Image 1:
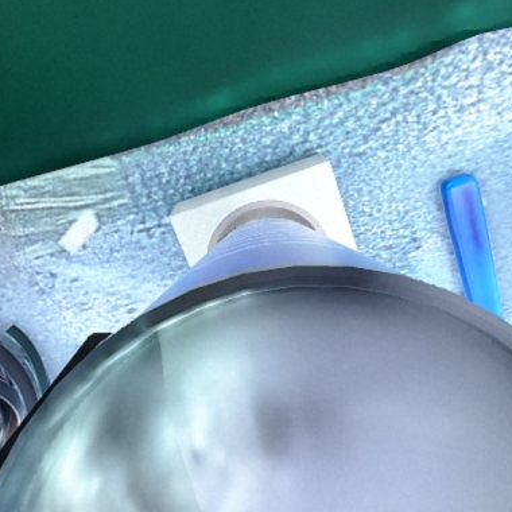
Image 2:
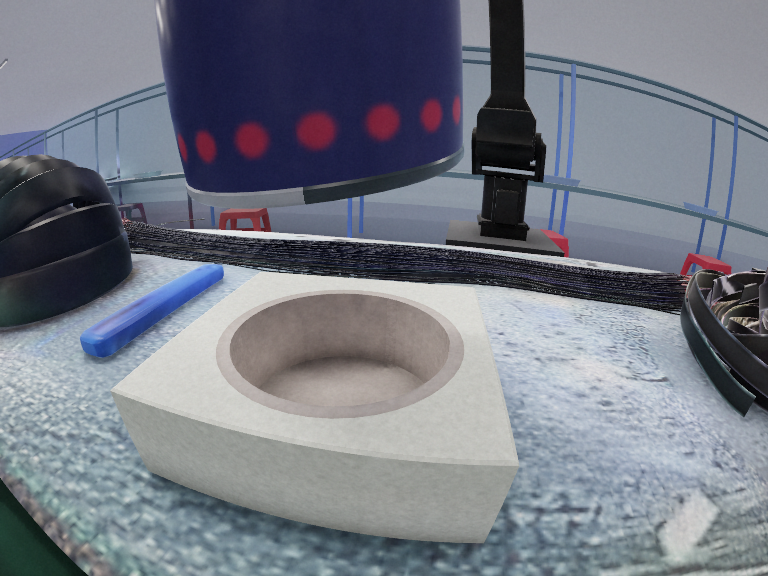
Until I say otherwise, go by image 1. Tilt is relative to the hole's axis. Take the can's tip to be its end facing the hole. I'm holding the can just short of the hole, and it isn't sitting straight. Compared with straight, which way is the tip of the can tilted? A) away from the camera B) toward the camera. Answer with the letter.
A
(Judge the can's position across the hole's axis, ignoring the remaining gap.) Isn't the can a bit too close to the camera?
Yes
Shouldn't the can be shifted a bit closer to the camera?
No
